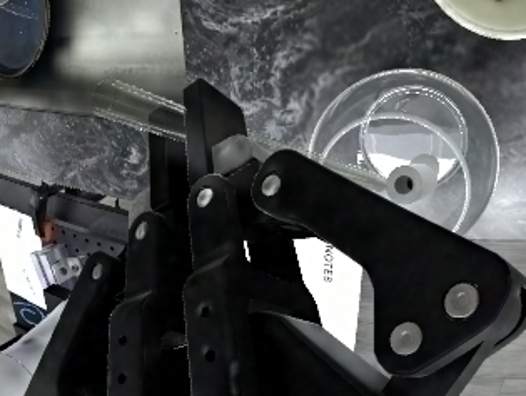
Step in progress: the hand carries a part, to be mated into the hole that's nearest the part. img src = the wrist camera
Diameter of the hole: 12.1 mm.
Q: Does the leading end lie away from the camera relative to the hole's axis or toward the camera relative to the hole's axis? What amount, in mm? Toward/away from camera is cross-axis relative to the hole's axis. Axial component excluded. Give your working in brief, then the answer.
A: Leading end at [379, 183], hole at [403, 185]
Gap along the axis ≈ 19.0 mm
Pushed straight in, it lands at [389, 181]
Its miss has a component of 13.4 px away from the camera
Scale that way ≈ 1.53 px/mm
Offset = 13.4 / 1.53 = 8.8 mm
=> 8.8 mm away

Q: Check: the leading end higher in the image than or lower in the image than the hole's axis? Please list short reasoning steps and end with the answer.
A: Leading end at [379, 183], hole at [403, 185]
Gap along the axis ≈ 19.0 mm
Pushed straight in, it lands at [389, 181]
Its miss has a component of 5.5 px up in the image
Scale that way ≈ 1.6 px/mm
Offset = 5.5 / 1.6 = 3.4 mm
=> higher

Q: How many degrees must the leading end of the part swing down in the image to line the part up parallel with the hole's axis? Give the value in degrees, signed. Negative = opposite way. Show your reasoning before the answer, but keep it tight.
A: Leading end at [379, 183]
50 mm back along its center line: [348, 174]
If it were straight, that would be at [347, 188]
The difference has a component of 13.0 px up in the image
At about 1.97 px/mm, that's 13.0 / 1.97 = 6.6 mm
Its rear end leans asin(6.6 / 50) = 8° that way, so its leading end points down in the image
=> -8
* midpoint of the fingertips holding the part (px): [195, 110]
